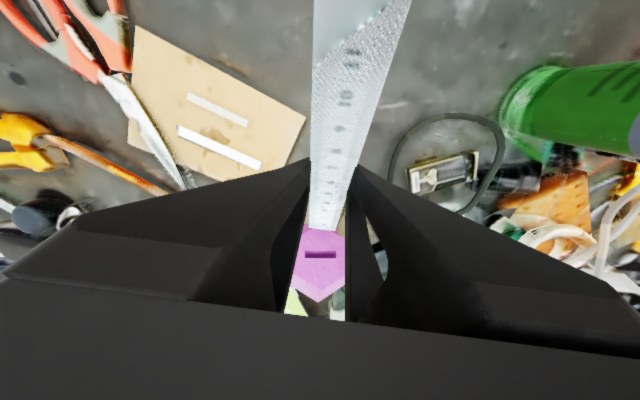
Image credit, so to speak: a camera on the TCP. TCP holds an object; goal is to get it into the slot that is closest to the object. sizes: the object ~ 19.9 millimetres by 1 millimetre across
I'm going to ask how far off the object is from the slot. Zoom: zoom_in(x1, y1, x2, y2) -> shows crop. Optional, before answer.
zoom_in(250, 140, 390, 280)
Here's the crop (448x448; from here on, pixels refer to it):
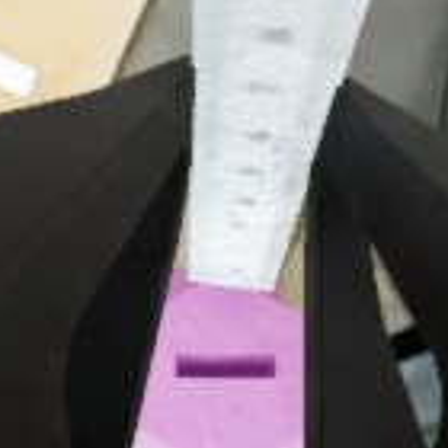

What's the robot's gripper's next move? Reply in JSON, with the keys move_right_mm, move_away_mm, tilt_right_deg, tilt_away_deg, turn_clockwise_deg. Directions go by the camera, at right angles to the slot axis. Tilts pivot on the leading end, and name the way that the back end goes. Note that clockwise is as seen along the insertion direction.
{"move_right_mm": 2.7, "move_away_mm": -9.3, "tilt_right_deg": 0, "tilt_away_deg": 10, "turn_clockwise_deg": -7}

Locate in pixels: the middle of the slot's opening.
(225, 366)

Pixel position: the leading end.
(229, 285)

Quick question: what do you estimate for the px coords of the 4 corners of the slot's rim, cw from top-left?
(175, 354), (274, 355), (276, 378), (174, 377)

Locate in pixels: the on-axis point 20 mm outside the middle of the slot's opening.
(233, 328)

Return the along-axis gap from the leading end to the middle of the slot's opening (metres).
0.0223 m

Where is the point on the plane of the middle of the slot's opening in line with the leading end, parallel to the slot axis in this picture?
(221, 330)

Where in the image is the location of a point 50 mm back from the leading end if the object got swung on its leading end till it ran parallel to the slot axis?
(256, 130)
